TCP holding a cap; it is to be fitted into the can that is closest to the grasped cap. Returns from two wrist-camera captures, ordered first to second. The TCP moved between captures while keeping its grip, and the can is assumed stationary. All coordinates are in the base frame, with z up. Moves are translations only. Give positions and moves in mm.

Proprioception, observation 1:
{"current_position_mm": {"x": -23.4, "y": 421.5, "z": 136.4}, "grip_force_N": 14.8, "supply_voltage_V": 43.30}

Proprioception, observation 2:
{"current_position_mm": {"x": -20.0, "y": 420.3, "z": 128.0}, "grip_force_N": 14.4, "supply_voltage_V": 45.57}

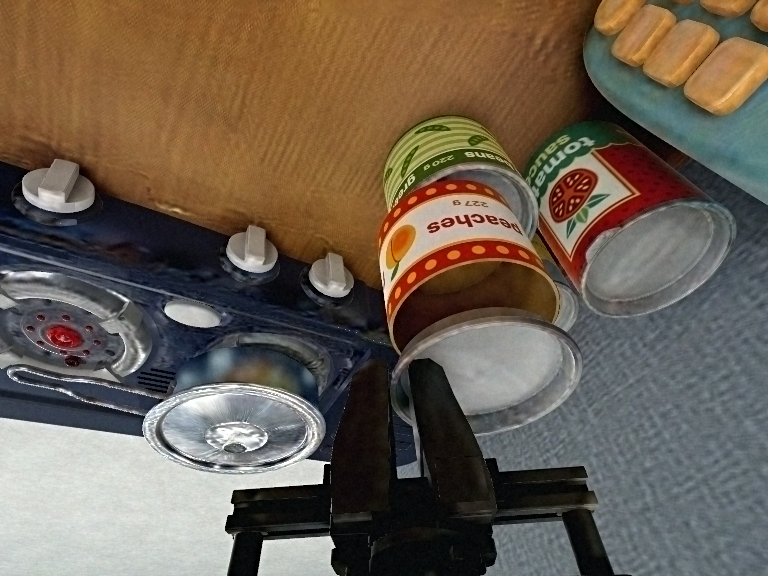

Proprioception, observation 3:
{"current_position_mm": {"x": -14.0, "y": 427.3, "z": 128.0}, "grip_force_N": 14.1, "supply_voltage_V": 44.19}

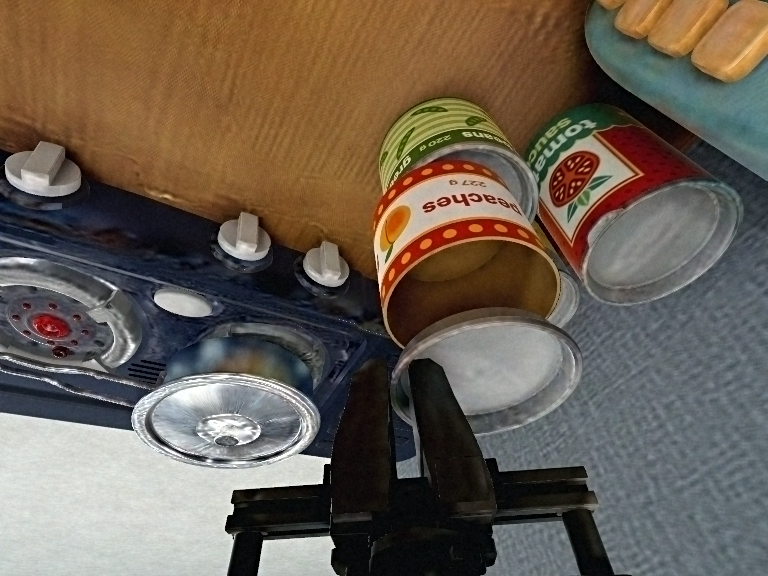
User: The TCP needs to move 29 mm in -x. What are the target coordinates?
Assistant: {"x": -43.0, "y": 427.3, "z": 128.0}

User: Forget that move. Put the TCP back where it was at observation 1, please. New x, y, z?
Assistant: {"x": -23.4, "y": 421.5, "z": 136.4}

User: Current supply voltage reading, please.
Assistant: 44.19 V
